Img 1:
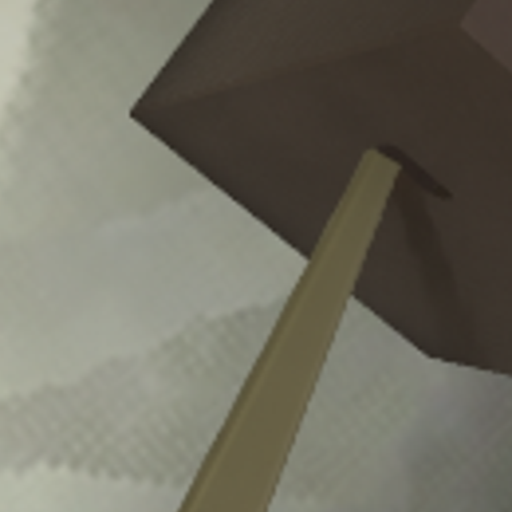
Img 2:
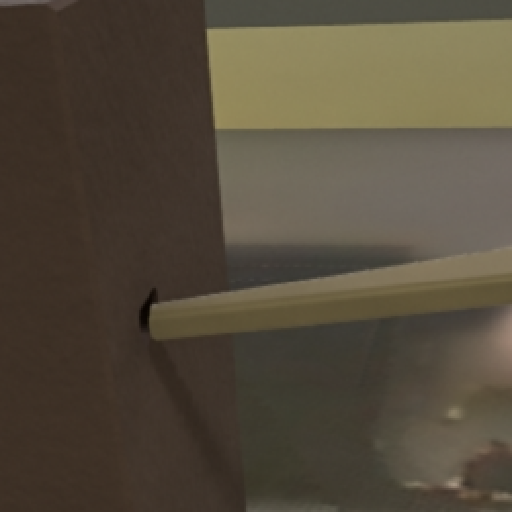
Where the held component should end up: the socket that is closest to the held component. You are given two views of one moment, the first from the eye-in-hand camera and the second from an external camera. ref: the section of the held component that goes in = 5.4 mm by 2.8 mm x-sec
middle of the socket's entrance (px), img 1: (414, 171)
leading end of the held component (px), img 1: (383, 157)
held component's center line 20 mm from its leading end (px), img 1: (266, 415)
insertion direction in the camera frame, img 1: [0.58, -0.81, 0.09]
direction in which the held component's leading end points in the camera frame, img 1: [0.41, -0.90, 0.11]
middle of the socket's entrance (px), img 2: (149, 317)
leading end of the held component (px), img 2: (151, 323)
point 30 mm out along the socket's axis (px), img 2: (496, 321)
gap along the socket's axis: 1 mm
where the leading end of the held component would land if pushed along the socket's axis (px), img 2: (140, 323)
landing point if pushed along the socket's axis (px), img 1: (390, 147)

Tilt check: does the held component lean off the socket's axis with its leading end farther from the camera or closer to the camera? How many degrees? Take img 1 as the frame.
farther, 1°

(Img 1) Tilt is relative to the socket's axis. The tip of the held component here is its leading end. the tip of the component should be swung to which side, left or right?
right

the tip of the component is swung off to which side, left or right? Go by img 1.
left

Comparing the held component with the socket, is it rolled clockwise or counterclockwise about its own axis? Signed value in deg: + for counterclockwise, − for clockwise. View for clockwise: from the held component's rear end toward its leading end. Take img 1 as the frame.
5

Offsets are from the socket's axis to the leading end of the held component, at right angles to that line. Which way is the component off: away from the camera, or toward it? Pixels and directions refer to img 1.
toward

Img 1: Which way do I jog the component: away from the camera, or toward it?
away

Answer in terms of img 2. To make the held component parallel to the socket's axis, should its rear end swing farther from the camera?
no
